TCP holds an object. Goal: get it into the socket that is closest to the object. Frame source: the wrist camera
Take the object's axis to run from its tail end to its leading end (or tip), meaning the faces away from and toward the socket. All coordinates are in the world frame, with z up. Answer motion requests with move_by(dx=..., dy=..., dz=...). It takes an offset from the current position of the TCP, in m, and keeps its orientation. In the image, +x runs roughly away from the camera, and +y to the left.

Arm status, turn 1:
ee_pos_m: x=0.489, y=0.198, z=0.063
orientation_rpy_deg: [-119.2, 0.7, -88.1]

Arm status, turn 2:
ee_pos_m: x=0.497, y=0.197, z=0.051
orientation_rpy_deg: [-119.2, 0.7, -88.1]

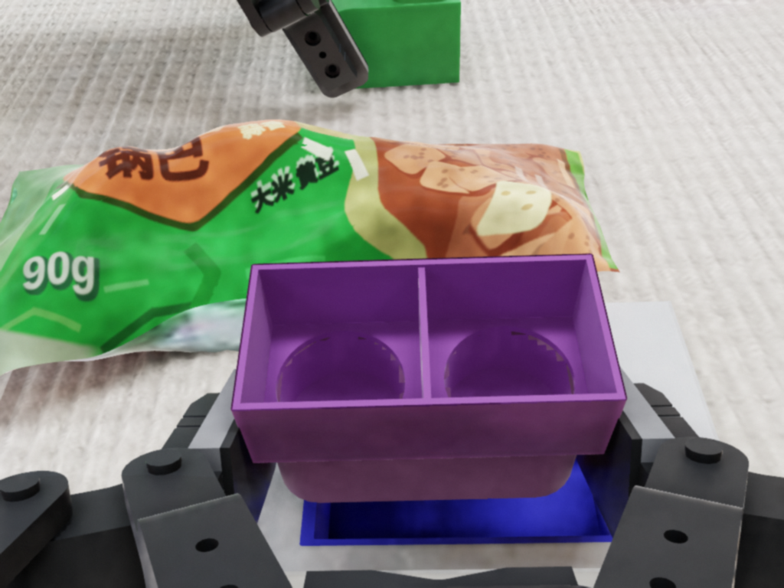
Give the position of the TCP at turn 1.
x=0.489, y=0.198, z=0.063
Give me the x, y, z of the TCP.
x=0.497, y=0.197, z=0.051
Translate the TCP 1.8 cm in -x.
move_by(dx=-0.018, dy=0.000, dz=0.000)
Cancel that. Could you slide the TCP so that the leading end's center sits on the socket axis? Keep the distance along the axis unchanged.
move_by(dx=0.000, dy=-0.009, dz=0.000)
